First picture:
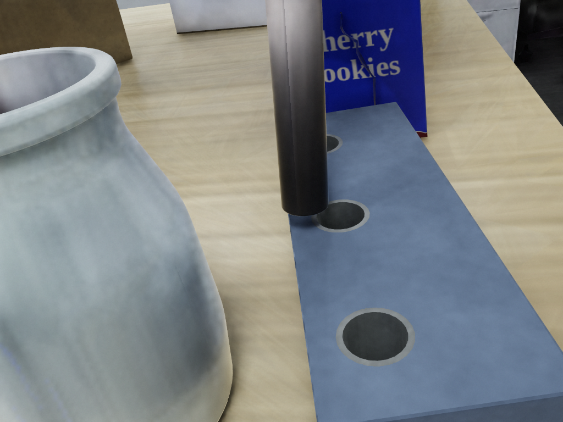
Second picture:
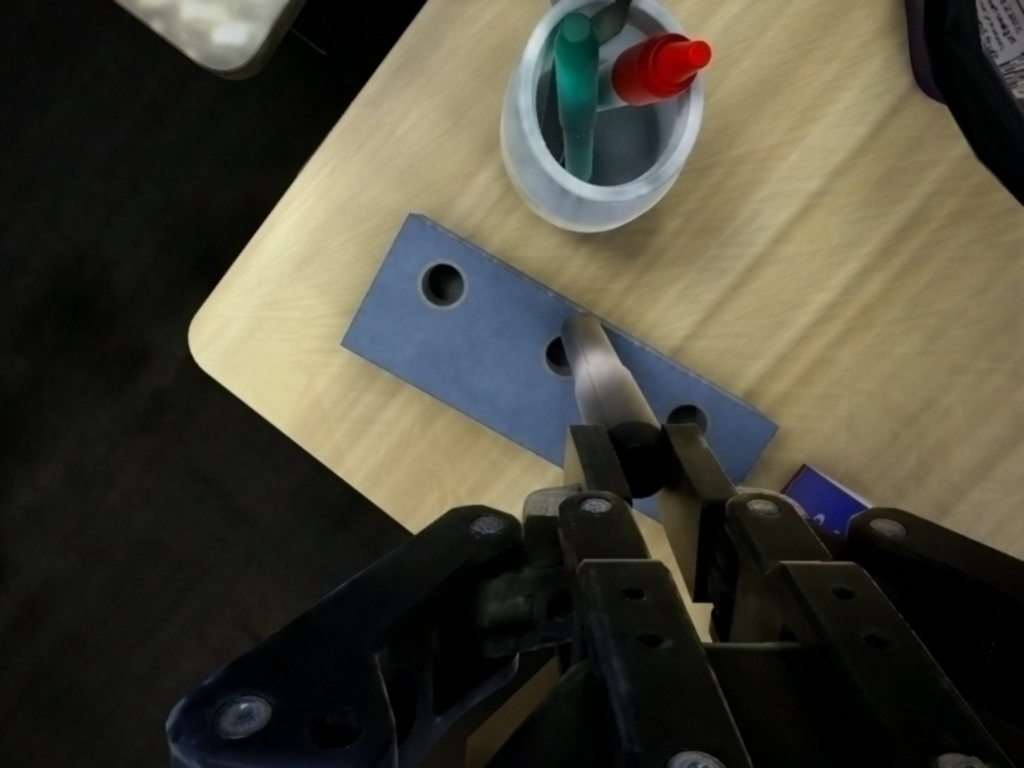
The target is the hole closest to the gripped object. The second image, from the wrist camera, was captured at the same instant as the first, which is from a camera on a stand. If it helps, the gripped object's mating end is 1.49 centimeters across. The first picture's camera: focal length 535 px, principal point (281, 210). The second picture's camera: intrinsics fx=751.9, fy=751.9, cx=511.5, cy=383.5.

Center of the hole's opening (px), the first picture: (340, 215)
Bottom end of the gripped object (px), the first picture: (305, 206)
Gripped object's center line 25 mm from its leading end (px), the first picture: (300, 130)
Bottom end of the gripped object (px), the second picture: (580, 332)
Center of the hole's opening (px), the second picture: (566, 355)
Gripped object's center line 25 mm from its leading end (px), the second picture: (588, 351)
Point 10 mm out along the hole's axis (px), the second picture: (567, 360)
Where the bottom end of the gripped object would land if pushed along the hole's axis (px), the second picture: (579, 329)
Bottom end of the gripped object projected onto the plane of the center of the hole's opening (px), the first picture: (307, 221)

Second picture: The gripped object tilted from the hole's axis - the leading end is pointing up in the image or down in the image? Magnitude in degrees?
7 degrees up

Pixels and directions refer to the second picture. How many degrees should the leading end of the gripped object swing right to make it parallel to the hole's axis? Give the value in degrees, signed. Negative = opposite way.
3

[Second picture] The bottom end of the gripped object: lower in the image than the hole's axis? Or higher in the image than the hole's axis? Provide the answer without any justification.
Higher

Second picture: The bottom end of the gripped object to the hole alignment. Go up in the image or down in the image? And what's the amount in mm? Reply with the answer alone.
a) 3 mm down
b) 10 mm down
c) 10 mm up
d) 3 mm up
b

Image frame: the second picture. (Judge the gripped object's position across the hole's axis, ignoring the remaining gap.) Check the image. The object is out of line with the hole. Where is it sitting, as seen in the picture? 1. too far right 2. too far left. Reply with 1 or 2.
1
